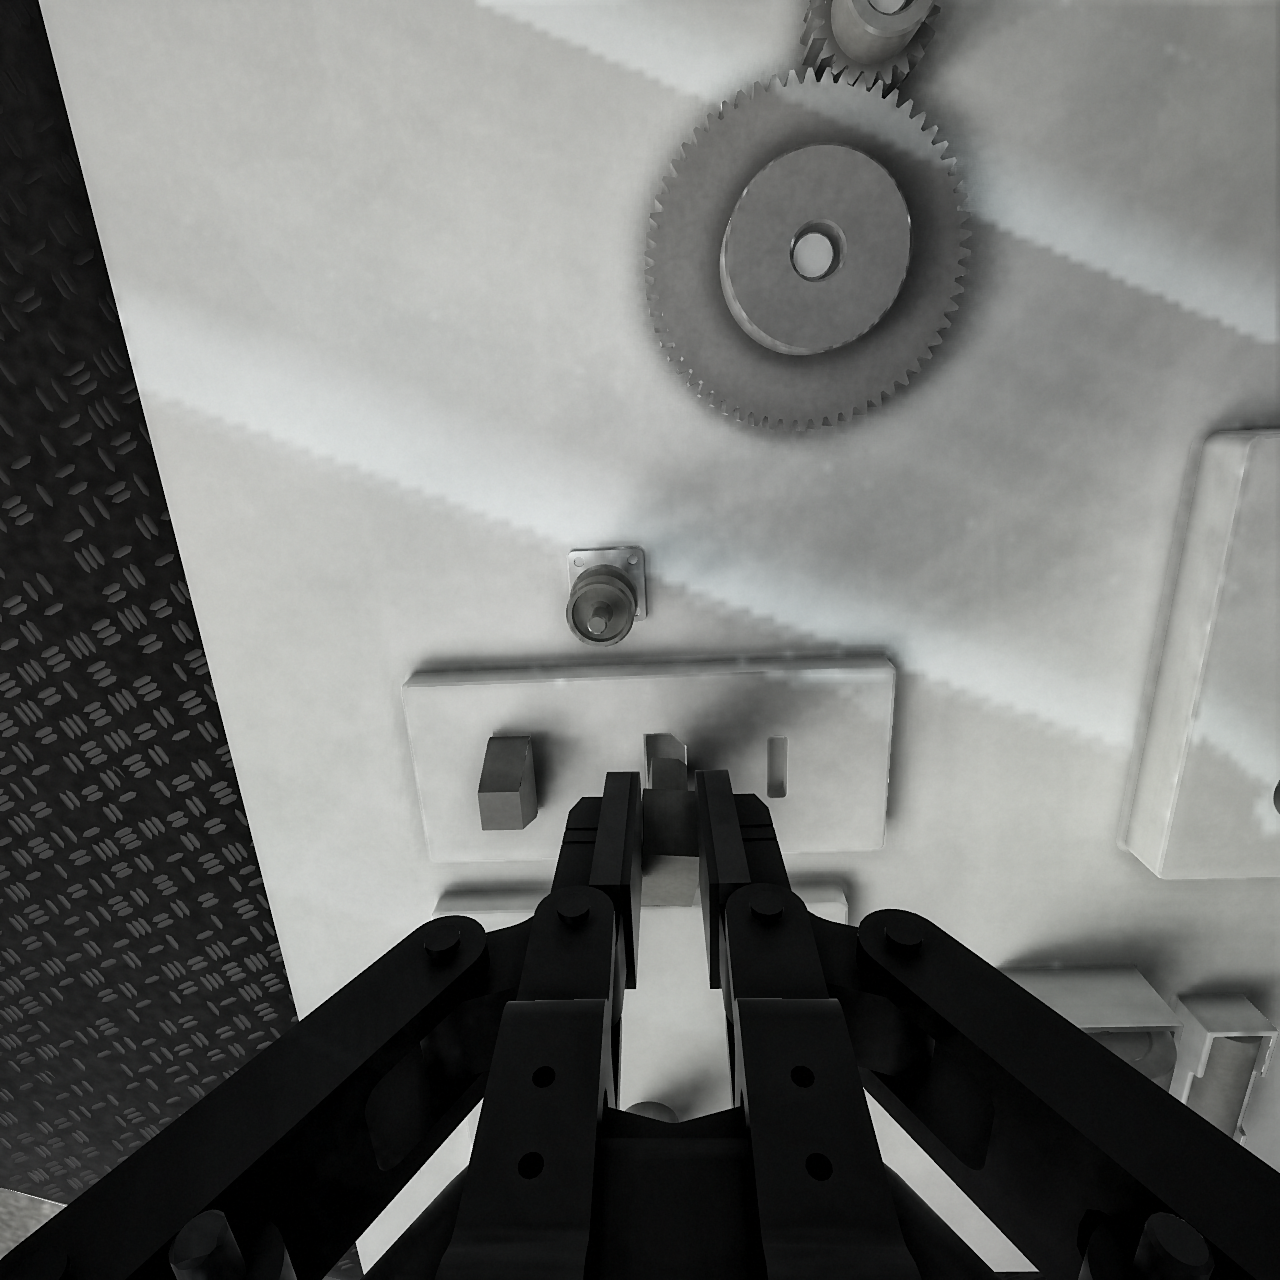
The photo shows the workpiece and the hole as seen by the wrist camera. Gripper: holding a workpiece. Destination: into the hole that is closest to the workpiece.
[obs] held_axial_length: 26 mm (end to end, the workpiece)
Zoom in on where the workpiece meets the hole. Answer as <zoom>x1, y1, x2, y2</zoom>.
<zoom>460, 650, 720, 910</zoom>
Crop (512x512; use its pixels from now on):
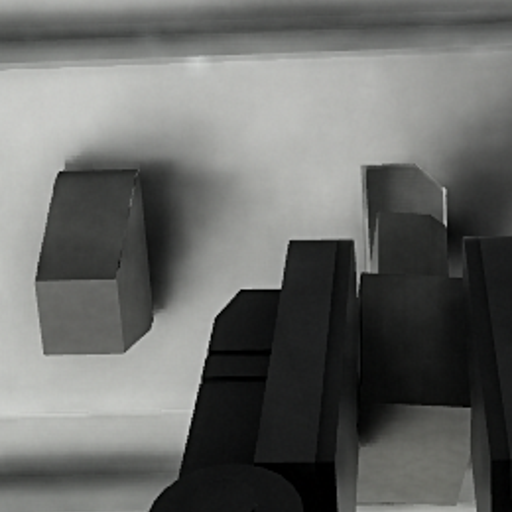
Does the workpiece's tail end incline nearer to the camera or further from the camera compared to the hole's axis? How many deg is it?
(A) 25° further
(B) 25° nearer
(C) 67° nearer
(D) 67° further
A
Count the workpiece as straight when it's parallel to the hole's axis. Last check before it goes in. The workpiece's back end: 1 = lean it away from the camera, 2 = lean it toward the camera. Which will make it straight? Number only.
2
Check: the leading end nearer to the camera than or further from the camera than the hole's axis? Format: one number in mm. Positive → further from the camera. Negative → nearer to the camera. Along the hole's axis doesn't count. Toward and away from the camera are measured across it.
0
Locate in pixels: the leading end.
x=406, y=255
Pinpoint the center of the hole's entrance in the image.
x=405, y=232
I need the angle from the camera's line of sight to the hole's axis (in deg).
29
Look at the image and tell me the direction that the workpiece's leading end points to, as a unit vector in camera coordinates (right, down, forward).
[0.01, -0.68, 0.73]
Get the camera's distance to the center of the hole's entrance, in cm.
17.5 cm
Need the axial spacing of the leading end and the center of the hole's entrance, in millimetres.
6
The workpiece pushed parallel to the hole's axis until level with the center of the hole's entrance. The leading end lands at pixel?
x=405, y=230
